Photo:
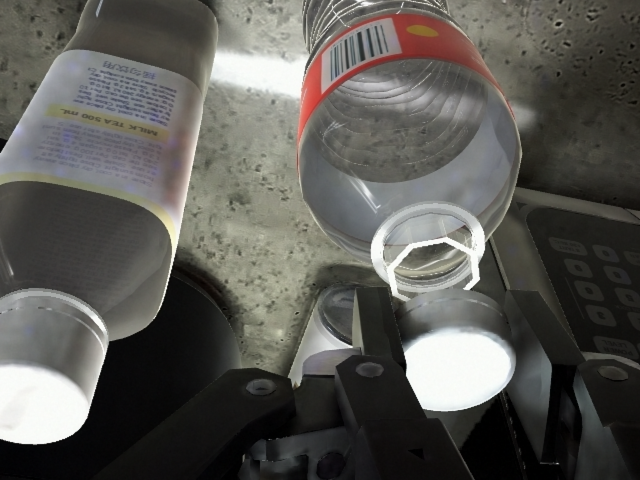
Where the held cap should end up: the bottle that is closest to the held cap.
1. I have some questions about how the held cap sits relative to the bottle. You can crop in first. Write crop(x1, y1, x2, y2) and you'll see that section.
crop(320, 200, 550, 430)
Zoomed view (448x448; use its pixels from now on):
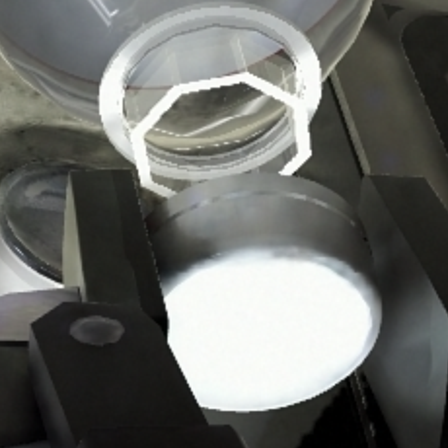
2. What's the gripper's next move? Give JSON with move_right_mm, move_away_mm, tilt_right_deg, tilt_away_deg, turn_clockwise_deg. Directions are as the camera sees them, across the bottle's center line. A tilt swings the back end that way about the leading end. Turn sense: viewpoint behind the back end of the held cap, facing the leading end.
{"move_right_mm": 0.7, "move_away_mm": -2.1, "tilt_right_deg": 1, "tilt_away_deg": 1, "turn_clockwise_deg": 0}
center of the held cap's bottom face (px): (243, 261)
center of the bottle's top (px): (222, 145)
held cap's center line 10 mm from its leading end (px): (256, 326)
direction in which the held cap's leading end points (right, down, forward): [-0.01, -0.61, 0.79]
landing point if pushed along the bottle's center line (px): (219, 159)
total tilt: 1°
